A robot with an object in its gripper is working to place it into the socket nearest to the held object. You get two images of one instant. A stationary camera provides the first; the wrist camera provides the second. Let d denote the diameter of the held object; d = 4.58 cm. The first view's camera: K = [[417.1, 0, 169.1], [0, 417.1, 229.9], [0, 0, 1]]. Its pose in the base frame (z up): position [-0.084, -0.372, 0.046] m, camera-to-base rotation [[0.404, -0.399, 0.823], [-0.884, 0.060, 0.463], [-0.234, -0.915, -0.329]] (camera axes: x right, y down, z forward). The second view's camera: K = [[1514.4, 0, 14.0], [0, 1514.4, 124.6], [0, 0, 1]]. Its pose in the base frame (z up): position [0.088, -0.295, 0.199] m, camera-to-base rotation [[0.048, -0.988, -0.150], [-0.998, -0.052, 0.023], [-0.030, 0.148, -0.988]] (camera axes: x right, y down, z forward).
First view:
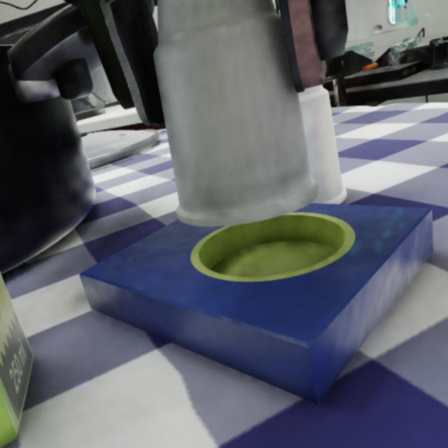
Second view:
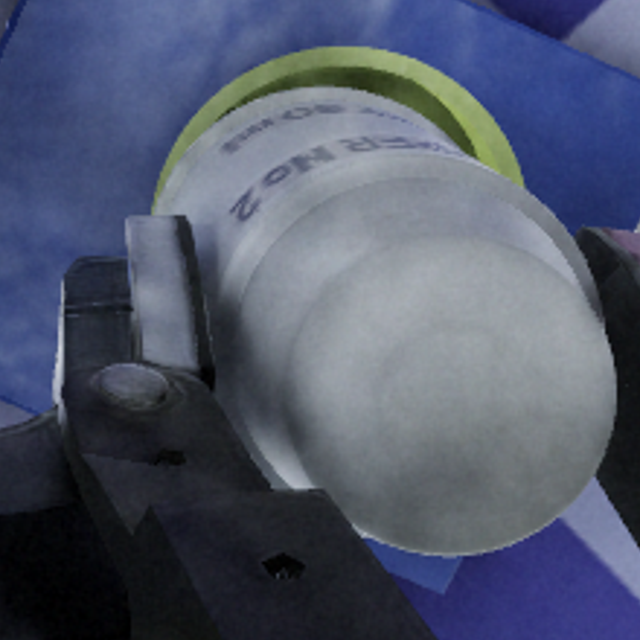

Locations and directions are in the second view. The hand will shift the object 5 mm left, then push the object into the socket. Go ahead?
No. That move goes the wrong way. Tilt the object's rear end 3 degrees toward the bottom of the picture, pivoting on its leading end. Move the object 5 mm right. Then push it straight in.
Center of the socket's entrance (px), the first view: (268, 241)
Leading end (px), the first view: (245, 203)
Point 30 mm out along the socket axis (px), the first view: (253, 154)
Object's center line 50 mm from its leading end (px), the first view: (217, 40)
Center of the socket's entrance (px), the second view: (338, 233)
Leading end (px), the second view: (320, 259)
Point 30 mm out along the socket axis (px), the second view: (383, 288)
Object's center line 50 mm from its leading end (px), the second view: (405, 348)
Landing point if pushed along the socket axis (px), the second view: (302, 235)
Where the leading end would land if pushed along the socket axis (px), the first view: (253, 243)
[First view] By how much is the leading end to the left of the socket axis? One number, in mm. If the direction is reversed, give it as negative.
5
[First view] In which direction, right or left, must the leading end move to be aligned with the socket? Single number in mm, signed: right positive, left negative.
5
